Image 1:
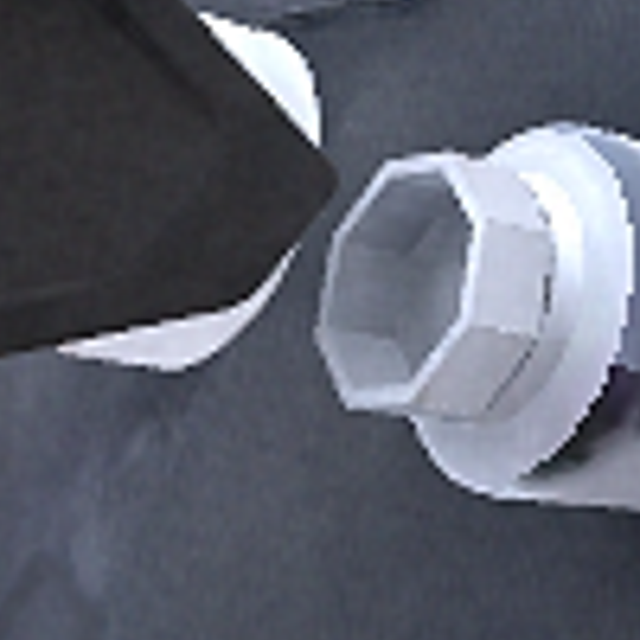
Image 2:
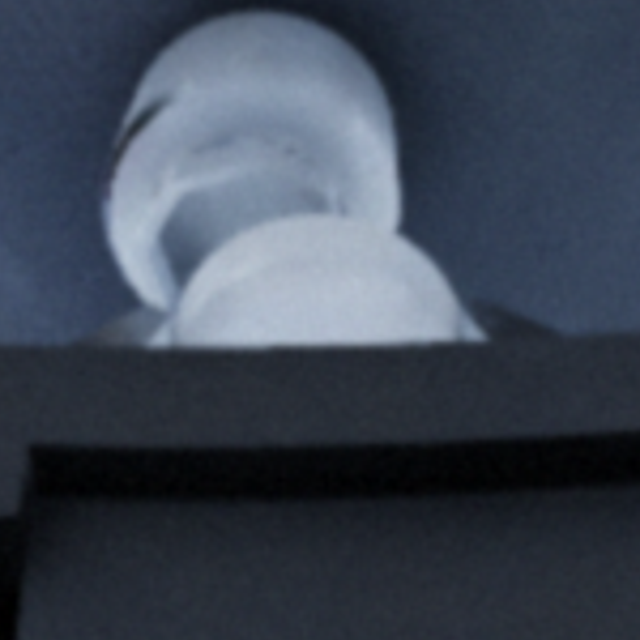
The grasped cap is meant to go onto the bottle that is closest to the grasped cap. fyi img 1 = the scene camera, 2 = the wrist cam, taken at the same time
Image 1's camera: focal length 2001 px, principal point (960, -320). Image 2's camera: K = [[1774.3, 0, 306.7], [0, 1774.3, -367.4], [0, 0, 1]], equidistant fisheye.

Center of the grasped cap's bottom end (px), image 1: (228, 199)
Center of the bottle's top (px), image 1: (397, 277)
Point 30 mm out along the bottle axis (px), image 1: (72, 211)
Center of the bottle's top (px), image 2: (243, 262)
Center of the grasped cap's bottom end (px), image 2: (318, 340)
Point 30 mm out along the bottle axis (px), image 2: (227, 396)
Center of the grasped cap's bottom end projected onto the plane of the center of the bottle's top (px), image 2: (318, 285)
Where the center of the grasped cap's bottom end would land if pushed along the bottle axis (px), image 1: (360, 228)

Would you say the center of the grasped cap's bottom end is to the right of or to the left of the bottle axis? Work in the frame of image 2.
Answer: Right

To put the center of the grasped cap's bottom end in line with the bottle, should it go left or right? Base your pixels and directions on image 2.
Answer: Left

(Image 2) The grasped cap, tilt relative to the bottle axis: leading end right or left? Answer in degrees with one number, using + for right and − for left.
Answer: 0
